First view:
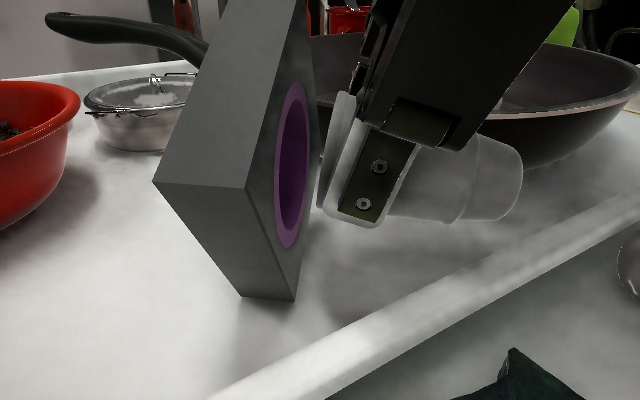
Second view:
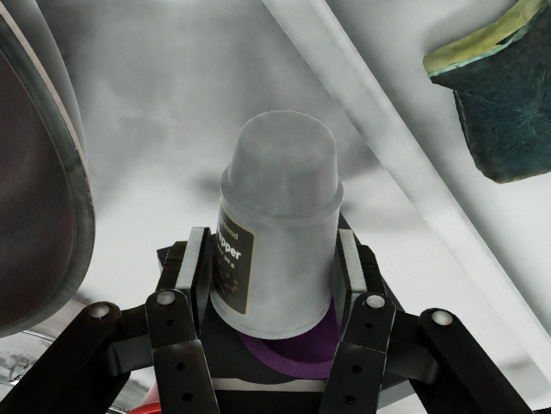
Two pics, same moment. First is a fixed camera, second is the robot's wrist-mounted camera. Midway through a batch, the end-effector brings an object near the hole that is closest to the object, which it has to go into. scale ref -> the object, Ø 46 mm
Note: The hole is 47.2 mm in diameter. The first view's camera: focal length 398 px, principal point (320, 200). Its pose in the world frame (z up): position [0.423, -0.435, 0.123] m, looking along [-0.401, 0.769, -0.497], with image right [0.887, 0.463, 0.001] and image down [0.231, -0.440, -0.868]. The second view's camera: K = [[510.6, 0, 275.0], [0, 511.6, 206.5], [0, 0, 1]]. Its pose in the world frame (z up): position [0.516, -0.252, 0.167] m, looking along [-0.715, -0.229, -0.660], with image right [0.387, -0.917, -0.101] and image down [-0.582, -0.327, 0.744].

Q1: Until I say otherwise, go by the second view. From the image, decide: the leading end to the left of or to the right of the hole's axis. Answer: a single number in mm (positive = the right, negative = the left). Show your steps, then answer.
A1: Leading end at (270, 288), hole at (307, 305)
Gap along the axis ≈ 10.0 mm
Pushed straight in, it lands at (268, 302)
Its miss has a component of 38.2 px to the left
Scale that way ≈ 2.54 px/mm
Offset = 38.2 / 2.54 = 15.0 mm
Answer: -15.0

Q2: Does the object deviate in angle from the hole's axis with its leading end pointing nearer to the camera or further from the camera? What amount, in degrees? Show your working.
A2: If it were straight, the object would be seen about 32° from end-on
It's seen about 40° from end-on
Its back end leans 40 - 32 = 8° further from the camera, so its leading end points nearer to the camera
Answer: Nearer, 8°
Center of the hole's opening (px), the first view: (295, 166)
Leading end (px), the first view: (328, 150)
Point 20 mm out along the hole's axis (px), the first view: (350, 169)
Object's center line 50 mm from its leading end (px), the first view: (455, 175)
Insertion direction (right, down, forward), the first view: [-0.99, -0.08, 0.13]
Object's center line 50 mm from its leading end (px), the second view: (282, 185)
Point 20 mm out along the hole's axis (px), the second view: (313, 277)
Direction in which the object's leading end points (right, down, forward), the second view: [-0.08, 0.76, 0.65]
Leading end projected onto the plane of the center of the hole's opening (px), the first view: (303, 148)
